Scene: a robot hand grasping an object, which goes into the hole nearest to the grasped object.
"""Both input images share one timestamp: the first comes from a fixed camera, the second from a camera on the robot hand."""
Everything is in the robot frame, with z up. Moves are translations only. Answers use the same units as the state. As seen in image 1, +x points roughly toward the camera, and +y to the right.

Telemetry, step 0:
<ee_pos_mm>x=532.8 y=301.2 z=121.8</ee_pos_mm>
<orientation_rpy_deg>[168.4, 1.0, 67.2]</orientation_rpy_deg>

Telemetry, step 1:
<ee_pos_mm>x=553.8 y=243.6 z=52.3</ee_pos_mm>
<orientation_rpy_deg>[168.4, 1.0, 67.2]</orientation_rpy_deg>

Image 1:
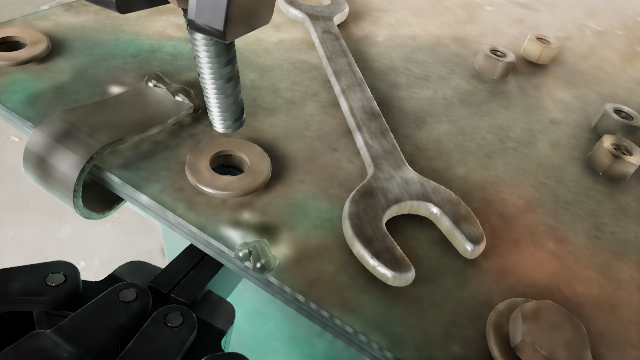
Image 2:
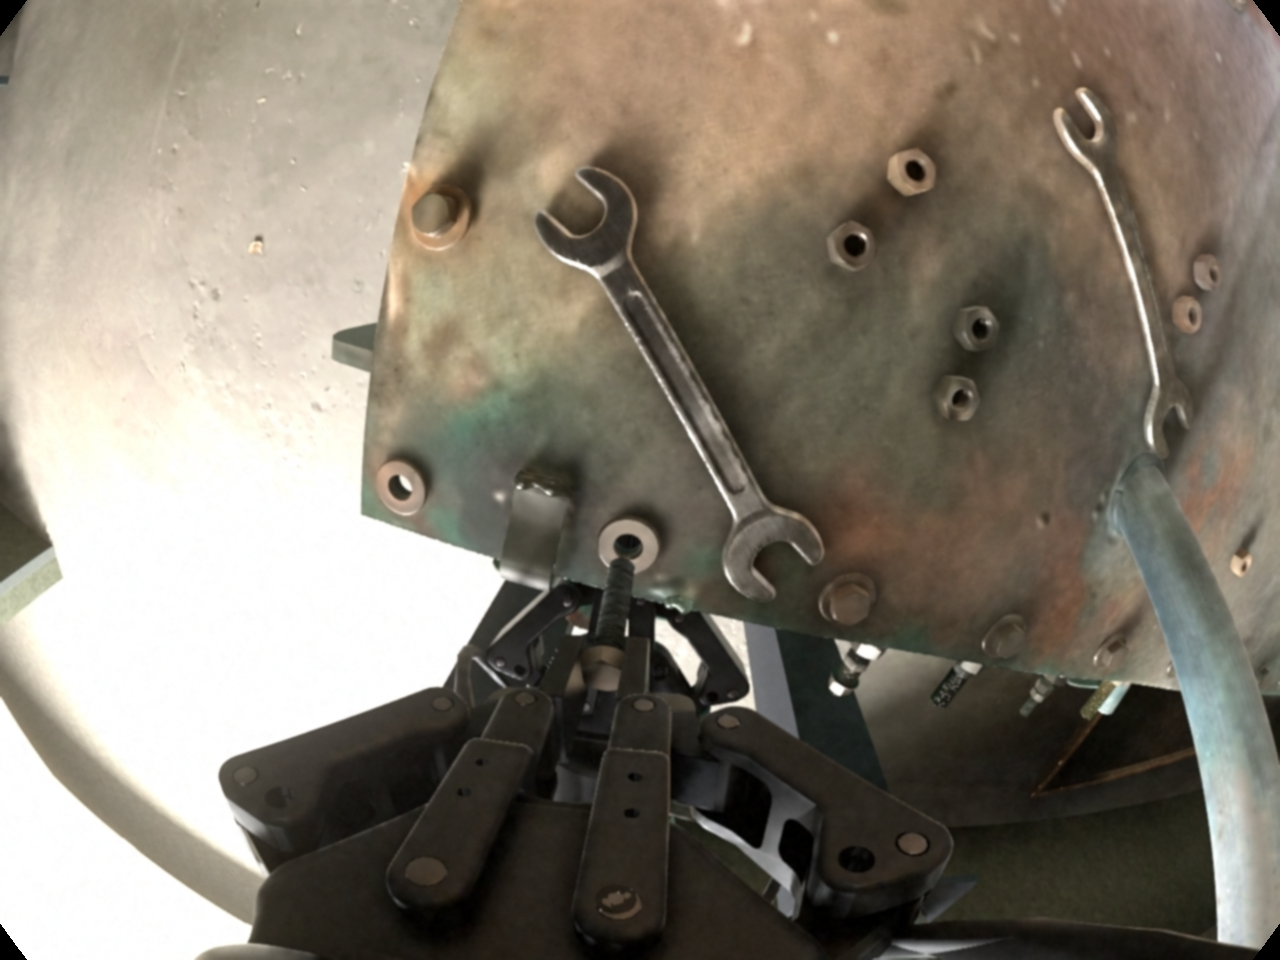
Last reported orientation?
[168.4, 1.0, 67.2]

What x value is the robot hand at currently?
553.8

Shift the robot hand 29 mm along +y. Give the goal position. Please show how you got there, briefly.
Now at x=553.8 y=243.6 z=52.3
Move by x=0.0 y=29.0 z=0.0
x: 553.8 + 0.0 = 553.8
y: 243.6 + 29.0 = 272.6
z: 52.3 + 0.0 = 52.3
Final answer: x=553.8 y=272.6 z=52.3
